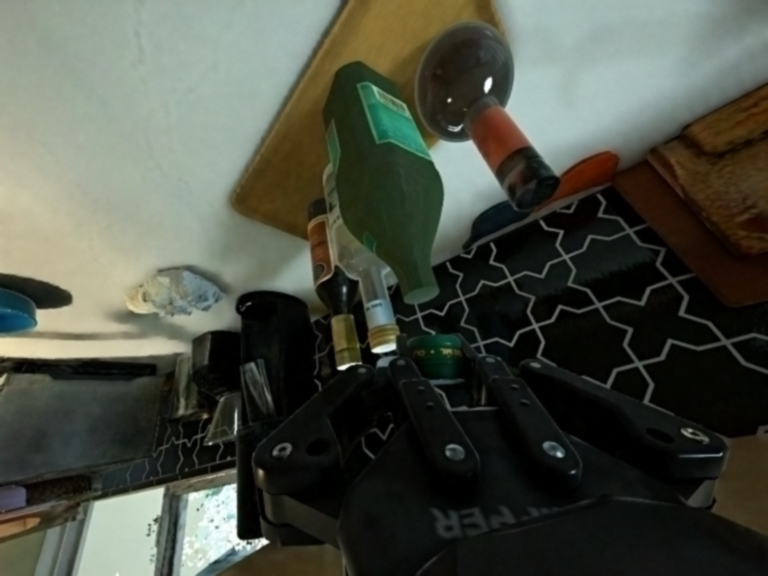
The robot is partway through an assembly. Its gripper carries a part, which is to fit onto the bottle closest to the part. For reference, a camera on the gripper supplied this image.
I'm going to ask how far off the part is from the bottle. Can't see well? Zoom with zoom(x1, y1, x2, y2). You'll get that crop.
zoom(360, 260, 550, 450)
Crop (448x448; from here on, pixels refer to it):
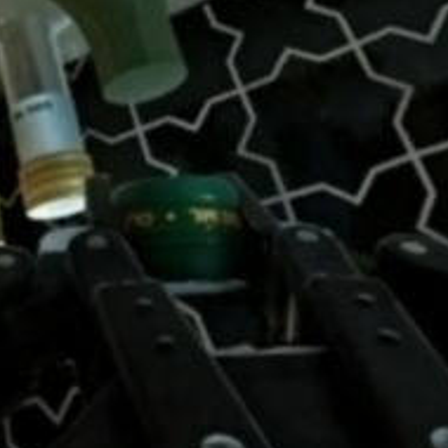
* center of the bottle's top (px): (145, 84)
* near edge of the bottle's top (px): (139, 66)
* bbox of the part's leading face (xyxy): [109, 174, 235, 204]
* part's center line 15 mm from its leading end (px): (177, 252)
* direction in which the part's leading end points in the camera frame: [-0.02, -0.90, 0.43]
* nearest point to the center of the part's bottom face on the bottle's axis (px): (181, 196)
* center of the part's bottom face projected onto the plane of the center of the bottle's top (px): (134, 73)
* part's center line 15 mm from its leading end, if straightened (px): (190, 250)
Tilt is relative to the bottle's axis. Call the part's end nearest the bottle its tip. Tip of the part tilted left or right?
Right
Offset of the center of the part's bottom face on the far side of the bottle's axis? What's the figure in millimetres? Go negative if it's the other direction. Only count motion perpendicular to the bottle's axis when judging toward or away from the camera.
-9.6
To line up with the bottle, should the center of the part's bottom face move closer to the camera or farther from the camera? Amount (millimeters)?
9.6 mm farther
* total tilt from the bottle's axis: 11°
